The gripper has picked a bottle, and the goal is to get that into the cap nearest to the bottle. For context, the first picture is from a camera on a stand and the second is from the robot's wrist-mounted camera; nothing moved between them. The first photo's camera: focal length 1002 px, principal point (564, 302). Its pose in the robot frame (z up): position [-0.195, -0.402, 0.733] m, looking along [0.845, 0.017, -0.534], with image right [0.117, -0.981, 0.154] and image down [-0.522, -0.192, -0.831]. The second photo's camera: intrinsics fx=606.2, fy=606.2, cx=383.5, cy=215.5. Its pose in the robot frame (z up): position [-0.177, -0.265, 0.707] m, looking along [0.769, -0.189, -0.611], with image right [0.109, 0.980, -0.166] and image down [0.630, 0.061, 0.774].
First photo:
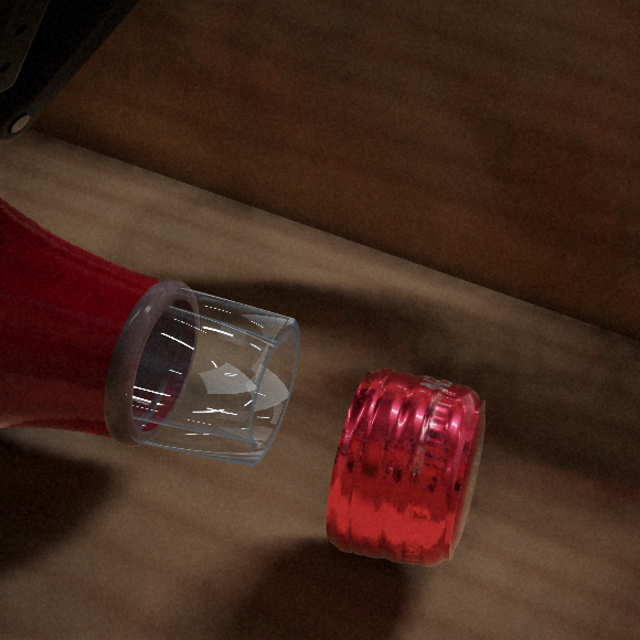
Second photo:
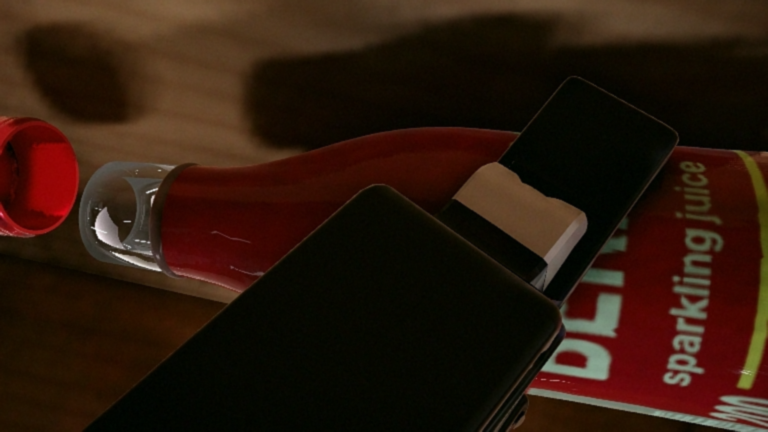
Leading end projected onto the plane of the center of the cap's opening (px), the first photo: (371, 412)
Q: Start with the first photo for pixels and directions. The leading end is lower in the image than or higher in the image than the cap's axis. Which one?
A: Higher
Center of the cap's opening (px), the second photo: (39, 178)
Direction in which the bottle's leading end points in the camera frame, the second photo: [-0.97, -0.11, 0.21]
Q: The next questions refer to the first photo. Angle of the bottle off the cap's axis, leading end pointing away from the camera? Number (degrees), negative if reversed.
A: 1
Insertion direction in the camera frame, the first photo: [0.98, 0.20, -0.01]
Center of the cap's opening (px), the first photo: (353, 455)
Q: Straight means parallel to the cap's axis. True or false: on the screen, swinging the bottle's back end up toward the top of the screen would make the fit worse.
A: True
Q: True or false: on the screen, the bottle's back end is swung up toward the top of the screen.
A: True
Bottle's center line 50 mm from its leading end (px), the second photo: (310, 236)
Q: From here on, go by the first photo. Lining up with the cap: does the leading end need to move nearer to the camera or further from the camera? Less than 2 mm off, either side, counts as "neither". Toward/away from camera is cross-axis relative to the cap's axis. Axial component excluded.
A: Nearer
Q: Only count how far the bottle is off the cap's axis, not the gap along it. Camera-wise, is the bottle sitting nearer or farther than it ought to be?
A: farther
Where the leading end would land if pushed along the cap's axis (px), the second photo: (56, 207)
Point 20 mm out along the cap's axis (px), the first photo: (226, 429)
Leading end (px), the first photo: (273, 391)
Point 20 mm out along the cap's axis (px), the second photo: (115, 183)
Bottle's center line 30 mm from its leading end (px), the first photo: (91, 346)
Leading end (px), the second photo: (114, 211)
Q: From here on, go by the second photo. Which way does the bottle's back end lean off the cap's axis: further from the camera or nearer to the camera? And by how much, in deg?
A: Nearer, 1 degree
